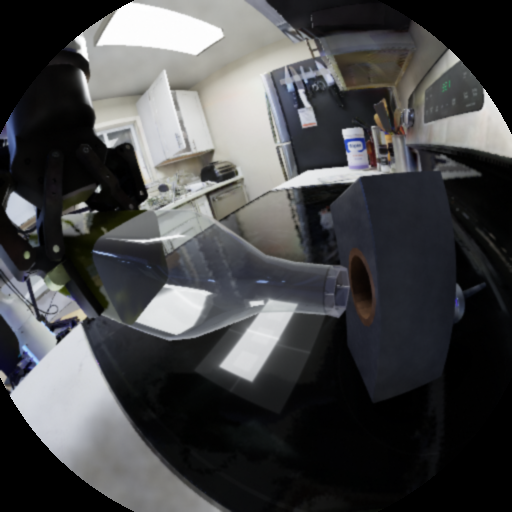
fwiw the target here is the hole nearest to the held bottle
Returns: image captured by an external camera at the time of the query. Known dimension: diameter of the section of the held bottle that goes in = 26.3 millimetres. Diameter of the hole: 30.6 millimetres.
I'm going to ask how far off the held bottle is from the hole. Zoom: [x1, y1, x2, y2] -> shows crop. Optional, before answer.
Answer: [170, 150, 420, 400]
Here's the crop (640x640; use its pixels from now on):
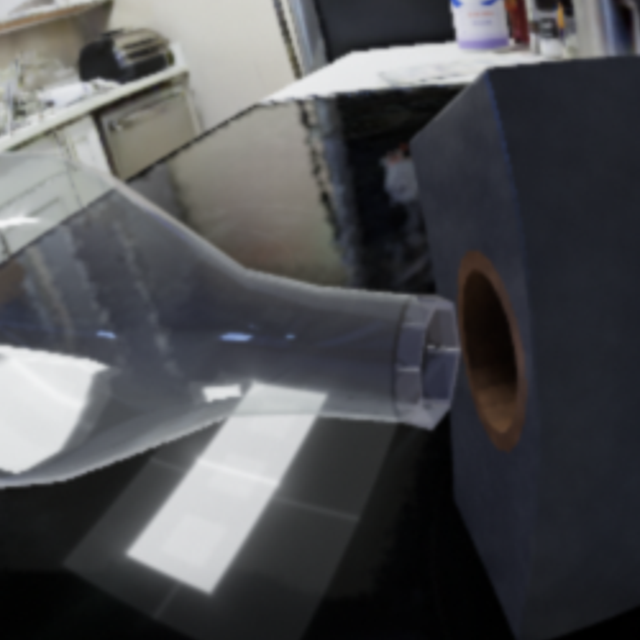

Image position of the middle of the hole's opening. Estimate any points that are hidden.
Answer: (487, 351)

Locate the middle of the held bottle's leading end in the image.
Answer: (437, 361)

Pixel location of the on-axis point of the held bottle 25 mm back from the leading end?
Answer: (308, 350)

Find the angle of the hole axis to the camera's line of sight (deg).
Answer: 73°

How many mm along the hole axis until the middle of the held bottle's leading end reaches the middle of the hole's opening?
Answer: 9.3 mm

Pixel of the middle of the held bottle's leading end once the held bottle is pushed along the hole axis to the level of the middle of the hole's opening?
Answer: (482, 351)

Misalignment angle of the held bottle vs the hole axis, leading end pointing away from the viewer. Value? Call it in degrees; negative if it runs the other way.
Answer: 7

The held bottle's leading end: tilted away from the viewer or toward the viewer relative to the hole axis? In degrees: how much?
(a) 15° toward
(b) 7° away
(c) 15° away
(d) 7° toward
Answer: b

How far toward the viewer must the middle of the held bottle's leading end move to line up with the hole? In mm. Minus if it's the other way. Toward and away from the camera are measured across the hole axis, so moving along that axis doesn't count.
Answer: 3.3

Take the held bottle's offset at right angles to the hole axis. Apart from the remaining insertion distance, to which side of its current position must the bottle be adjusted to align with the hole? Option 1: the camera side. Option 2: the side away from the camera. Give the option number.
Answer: 1

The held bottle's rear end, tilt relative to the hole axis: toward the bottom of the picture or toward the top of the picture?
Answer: Up

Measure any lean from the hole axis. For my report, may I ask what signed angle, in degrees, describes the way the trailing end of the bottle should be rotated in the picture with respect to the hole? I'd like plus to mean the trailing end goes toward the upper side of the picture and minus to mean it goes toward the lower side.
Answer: -15°
